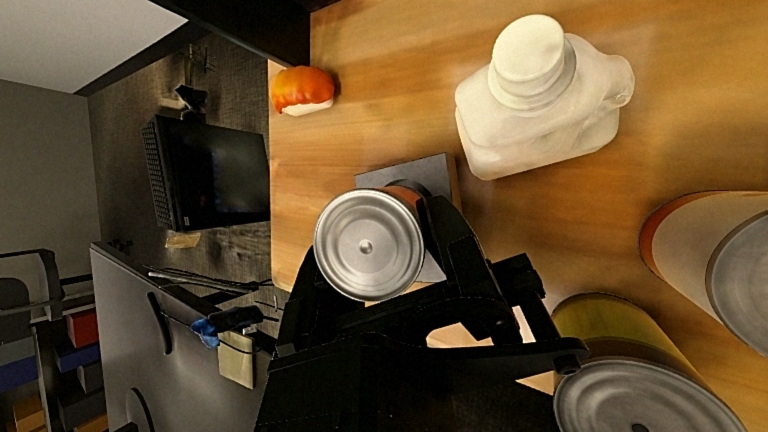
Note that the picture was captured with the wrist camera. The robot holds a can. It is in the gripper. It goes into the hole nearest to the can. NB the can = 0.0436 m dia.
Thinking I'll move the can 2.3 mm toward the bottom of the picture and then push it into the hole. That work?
No. That move goes the wrong way. Tilt the can's tail end 6 degrees toward the top of the picture and 16 degrees away from the viewer, pivoting on its leading end. Shift the can 2.3 mm toward the top of the picture. Then push it straight in.
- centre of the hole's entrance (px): (402, 216)
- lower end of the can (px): (397, 221)
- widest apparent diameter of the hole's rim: 75 px
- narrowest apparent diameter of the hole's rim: 66 px
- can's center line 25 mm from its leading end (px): (387, 229)
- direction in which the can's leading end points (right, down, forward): [0.25, -0.13, 0.96]
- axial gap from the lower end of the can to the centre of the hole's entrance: 9.5 mm
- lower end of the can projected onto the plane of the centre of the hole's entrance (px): (404, 220)
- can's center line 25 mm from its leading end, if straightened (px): (374, 226)
